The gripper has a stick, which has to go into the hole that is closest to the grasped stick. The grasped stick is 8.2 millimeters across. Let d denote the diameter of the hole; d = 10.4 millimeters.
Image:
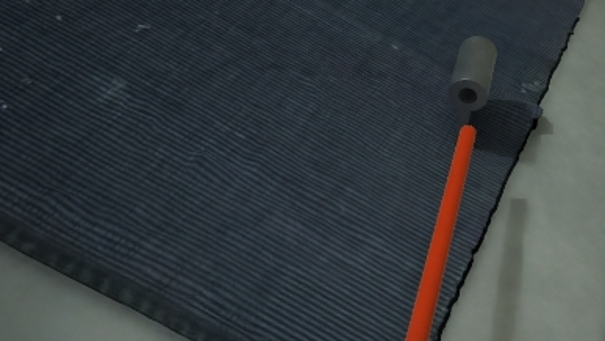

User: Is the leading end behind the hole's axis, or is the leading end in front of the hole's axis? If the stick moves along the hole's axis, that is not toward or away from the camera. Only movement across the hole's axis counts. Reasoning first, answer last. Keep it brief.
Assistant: Leading end at [468, 131], hole at [467, 95]
Gap along the axis ≈ 28.5 mm
Pushed straight in, it lands at [476, 94]
Its miss has a component of 3.1 px toward the viewer
Scale that way ≈ 1.46 px/mm
Offset = 3.1 / 1.46 = 2.1 mm
So: In front
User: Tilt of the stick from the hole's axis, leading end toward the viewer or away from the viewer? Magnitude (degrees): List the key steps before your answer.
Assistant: Leading end at [468, 131]
50 mm back along its center line: [450, 205]
If it were straight, that would be at [450, 208]
The difference has a component of 1.8 px toward the viewer
At about 1.4 px/mm, that's 1.8 / 1.4 = 1.3 mm
Its rear end leans asin(1.3 / 50) = 1° that way, so its leading end points away from the viewer
So: 1° away
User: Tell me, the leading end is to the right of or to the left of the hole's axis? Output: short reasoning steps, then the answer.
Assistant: Leading end at [468, 131], hole at [467, 95]
Gap along the axis ≈ 28.5 mm
Pushed straight in, it lands at [476, 94]
Its miss has a component of 8.5 px to the right
Scale that way ≈ 1.87 px/mm
Offset = 8.5 / 1.87 = 4.5 mm
So: Right
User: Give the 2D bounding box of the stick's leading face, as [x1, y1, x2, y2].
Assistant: [460, 124, 476, 137]
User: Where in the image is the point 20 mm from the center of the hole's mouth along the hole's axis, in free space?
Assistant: [461, 120]
